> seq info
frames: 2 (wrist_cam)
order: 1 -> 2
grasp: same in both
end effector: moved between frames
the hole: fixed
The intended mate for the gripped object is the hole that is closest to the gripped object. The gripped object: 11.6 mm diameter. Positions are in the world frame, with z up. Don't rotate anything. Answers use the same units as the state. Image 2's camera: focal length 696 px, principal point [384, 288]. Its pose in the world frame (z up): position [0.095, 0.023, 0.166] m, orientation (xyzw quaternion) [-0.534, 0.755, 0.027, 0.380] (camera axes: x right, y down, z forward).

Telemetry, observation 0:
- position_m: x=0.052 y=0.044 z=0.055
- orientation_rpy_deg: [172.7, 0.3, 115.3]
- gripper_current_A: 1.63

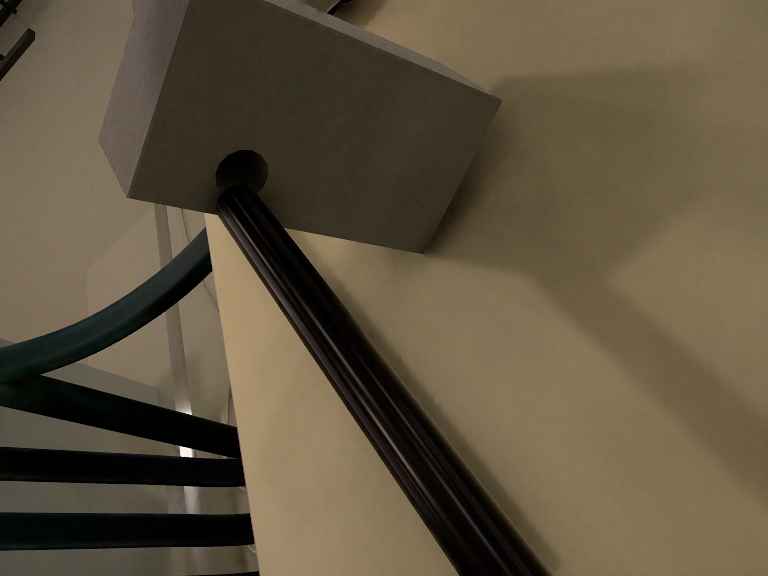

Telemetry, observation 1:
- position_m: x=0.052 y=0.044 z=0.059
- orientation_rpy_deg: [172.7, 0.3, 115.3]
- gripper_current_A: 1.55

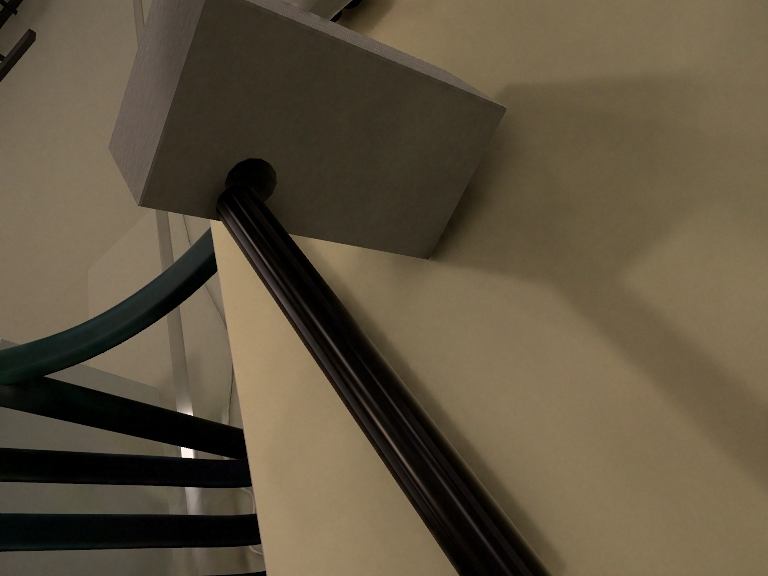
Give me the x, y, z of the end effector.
x=0.052 y=0.044 z=0.059

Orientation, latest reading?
[172.7, 0.3, 115.3]

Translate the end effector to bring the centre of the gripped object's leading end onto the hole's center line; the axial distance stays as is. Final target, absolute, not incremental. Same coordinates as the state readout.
x=0.055 y=0.038 z=0.059

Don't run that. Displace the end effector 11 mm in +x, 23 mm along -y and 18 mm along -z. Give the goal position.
x=0.063 y=0.021 z=0.041
